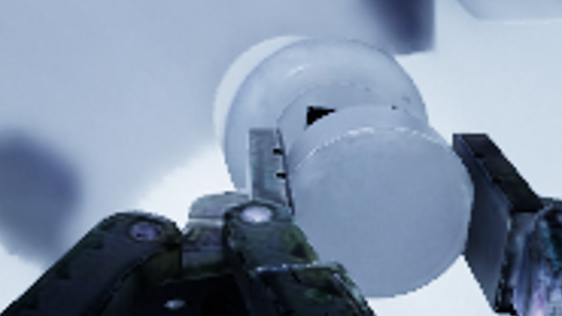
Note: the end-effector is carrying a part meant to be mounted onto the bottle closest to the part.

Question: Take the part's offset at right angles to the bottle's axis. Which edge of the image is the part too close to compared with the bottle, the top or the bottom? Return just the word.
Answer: bottom
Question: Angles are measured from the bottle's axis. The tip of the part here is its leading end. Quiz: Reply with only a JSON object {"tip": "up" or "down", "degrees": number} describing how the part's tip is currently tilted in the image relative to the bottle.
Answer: {"tip": "up", "degrees": 15}
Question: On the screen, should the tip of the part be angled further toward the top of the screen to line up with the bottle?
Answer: No
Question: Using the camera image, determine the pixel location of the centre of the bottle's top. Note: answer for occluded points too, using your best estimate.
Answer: (345, 154)
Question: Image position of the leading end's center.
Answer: (363, 182)
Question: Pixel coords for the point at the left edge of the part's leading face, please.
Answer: (280, 179)
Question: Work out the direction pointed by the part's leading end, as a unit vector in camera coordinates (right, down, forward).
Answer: [0.06, -0.37, 0.93]
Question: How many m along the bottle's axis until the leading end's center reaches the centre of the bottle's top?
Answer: Unclear at this size: probably 0.0030 to 0.0230 m. A closer look would help.
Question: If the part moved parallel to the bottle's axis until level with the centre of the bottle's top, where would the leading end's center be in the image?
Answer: (348, 170)
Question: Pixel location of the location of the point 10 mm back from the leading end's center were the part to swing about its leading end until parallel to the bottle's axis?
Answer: (374, 191)
